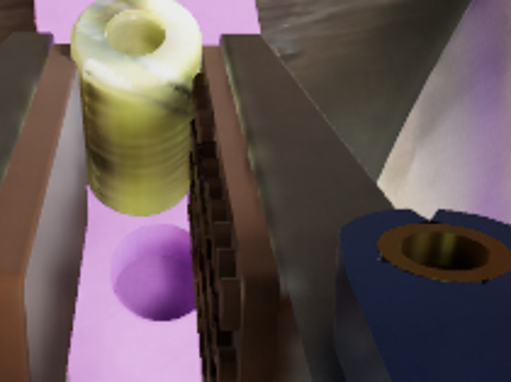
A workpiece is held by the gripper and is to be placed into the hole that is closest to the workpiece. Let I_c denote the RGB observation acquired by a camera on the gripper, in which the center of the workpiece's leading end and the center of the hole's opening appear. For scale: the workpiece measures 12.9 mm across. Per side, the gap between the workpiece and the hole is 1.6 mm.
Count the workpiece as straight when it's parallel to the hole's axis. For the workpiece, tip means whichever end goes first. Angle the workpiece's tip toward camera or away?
away

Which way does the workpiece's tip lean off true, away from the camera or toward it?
Toward

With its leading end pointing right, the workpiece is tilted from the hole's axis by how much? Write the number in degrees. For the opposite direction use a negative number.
1

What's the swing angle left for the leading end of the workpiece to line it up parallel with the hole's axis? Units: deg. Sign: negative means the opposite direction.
1

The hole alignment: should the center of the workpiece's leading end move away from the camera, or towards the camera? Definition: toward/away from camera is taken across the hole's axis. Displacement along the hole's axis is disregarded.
away

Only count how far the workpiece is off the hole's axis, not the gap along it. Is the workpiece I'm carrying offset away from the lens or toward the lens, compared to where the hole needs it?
It's offset toward the lens.
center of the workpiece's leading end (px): [140, 174]
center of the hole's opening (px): [160, 271]
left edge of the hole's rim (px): [108, 269]
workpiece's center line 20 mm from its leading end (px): [137, 53]
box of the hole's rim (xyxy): [109, 224, 212, 321]
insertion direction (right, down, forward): [-0.02, 0.31, 0.95]
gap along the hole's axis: 38 mm
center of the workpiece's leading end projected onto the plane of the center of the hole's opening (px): [140, 282]
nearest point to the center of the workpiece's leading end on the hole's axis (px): [167, 161]
